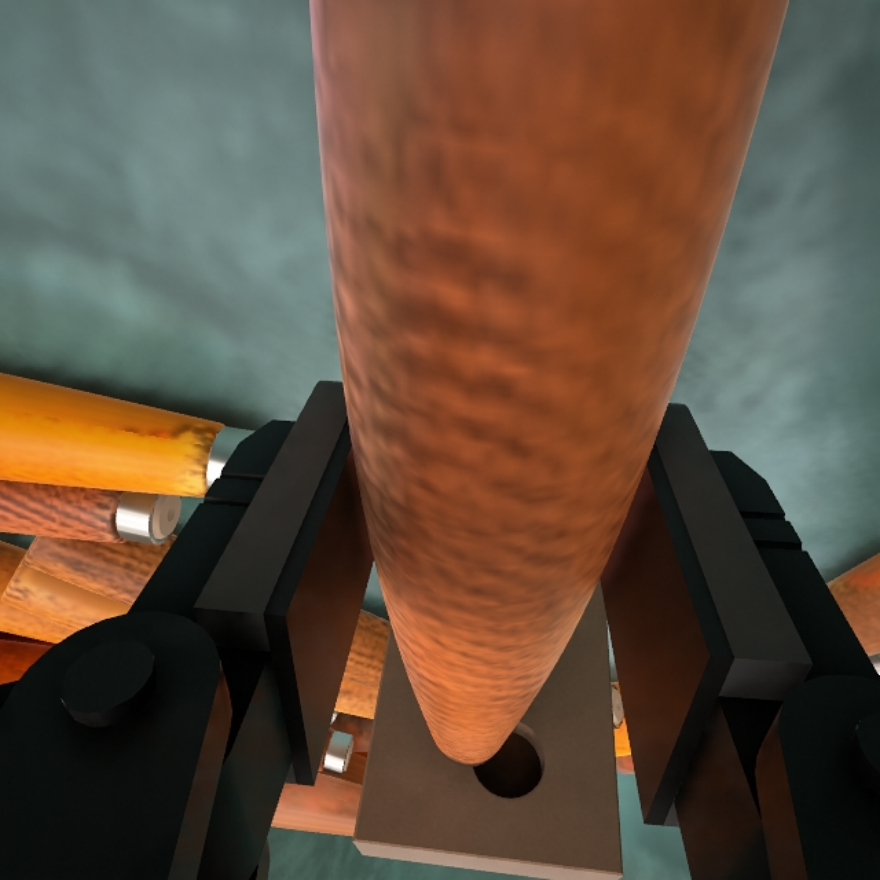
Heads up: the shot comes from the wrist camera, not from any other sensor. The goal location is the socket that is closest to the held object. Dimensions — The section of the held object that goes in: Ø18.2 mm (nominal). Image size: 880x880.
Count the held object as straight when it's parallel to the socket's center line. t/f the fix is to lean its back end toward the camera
false

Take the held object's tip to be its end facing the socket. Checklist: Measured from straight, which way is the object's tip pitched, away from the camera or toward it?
The tip is pitched 3.9° away from the camera.

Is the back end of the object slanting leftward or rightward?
It slants rightward.

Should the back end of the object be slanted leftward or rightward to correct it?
It should be slanted leftward.

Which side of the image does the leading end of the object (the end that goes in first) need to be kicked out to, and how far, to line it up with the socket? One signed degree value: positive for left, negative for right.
-1.5°

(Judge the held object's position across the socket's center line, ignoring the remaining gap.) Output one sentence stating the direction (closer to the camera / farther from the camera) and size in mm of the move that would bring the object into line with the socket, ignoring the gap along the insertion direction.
Move it 3.7 mm closer to the camera.

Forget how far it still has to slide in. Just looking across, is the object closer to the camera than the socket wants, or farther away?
farther away

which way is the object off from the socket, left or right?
left

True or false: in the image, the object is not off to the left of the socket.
False
